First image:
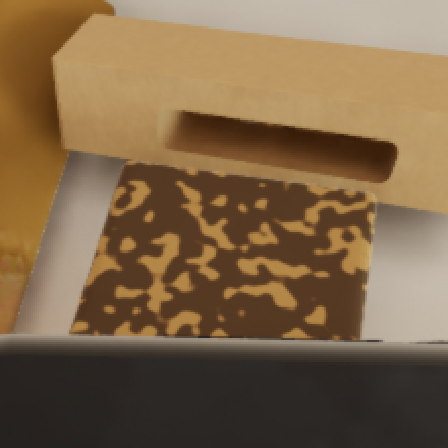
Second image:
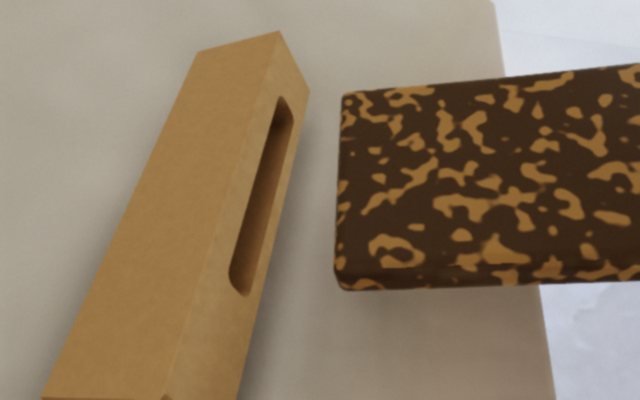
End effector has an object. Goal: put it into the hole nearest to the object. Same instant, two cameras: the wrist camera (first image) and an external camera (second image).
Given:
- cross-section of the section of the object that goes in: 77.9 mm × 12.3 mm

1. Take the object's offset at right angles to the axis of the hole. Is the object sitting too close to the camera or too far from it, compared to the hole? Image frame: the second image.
Too close
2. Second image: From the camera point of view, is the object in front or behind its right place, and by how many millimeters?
In front, 1.3 mm
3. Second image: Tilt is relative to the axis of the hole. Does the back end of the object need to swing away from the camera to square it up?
No
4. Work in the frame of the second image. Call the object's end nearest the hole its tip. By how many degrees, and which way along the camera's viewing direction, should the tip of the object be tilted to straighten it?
13° away from the camera
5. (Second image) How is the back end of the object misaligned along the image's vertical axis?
Tilted down
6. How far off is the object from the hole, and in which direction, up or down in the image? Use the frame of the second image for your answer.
1.1 mm down
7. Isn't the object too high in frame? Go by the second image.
No
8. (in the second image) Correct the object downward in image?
No
